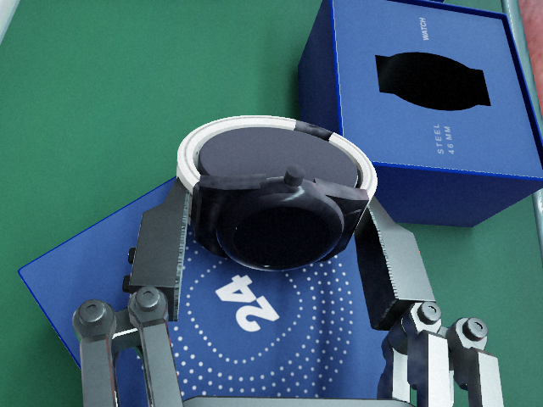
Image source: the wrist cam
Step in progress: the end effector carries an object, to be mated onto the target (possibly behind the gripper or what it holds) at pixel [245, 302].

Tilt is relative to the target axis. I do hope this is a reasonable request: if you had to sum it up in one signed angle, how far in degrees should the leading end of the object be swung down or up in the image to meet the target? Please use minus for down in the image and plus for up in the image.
+20°
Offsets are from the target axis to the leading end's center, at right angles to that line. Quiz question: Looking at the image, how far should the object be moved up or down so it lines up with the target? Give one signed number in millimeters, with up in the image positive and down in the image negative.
-10.8 mm
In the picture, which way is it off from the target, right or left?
right
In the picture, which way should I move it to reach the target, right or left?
left
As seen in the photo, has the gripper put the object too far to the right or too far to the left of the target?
It has put it too far to the right.
